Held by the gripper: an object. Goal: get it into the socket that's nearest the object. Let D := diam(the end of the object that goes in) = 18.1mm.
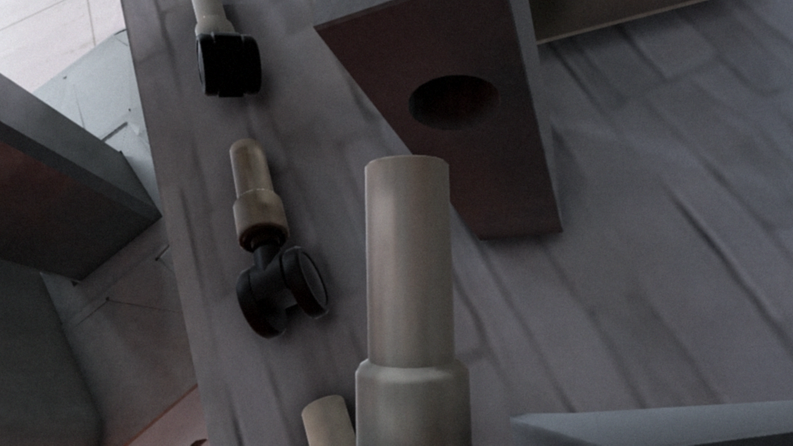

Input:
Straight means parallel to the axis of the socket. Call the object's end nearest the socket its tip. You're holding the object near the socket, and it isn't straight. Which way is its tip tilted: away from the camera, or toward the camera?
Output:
toward
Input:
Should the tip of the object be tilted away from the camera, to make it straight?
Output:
Yes
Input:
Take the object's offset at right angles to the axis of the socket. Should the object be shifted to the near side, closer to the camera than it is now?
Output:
No
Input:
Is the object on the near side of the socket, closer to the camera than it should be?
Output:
Yes
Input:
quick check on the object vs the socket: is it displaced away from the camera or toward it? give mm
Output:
toward the camera, 7.6 mm
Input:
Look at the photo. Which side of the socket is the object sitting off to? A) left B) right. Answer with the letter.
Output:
A
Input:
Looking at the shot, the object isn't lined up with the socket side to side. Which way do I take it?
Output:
Right
